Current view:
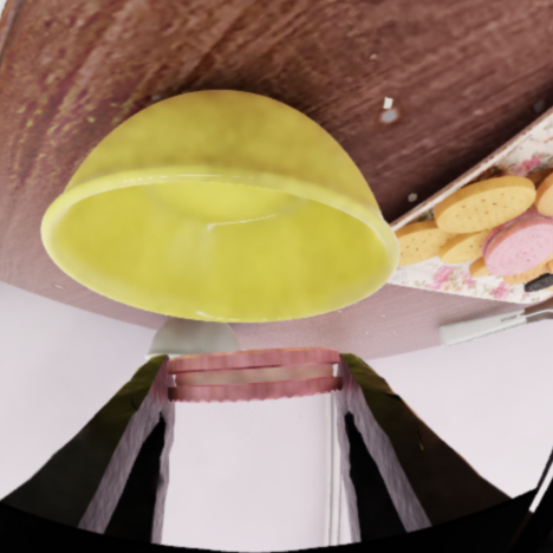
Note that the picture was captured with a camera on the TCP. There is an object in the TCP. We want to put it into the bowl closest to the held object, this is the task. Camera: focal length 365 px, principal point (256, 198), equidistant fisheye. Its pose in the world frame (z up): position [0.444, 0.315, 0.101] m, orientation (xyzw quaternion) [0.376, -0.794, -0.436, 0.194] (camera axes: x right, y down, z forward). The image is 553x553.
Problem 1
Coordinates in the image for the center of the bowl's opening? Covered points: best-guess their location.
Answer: (217, 281)
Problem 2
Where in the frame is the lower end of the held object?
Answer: (252, 358)
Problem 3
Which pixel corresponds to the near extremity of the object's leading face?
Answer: (259, 348)
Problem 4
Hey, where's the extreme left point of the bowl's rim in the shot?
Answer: (63, 267)
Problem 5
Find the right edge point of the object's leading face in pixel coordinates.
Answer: (335, 351)
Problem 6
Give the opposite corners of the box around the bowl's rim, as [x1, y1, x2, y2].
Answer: [48, 183, 390, 321]
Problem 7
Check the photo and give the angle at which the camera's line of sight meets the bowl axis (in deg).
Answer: 70
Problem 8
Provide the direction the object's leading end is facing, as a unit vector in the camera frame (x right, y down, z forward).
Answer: [-0.07, -0.86, 0.50]
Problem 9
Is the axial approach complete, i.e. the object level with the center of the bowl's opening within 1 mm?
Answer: No
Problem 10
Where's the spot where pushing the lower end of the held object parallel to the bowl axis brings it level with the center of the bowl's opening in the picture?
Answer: (255, 271)
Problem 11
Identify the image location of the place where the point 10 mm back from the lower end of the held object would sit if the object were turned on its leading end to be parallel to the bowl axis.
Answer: (252, 393)
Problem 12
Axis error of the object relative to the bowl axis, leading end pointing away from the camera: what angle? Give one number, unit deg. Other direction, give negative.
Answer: -3
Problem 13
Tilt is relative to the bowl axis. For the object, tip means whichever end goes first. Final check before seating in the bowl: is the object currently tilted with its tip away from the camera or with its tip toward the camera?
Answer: It is tilted with its tip 3° toward the camera.
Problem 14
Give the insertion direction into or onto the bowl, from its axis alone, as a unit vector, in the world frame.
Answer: [0.00, 0.00, -1.00]
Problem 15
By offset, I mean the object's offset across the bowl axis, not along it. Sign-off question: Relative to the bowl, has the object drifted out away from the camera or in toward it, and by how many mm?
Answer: In toward the camera, 11.0 mm
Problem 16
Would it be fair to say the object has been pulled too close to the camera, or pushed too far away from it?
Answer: pulled
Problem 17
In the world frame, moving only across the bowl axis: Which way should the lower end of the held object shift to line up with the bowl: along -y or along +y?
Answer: +y
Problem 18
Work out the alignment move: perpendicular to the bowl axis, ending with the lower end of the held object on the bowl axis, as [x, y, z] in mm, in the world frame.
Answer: [0.2, 16.0, 0.0]
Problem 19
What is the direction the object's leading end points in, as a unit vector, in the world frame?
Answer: [0.10, 0.03, -0.99]
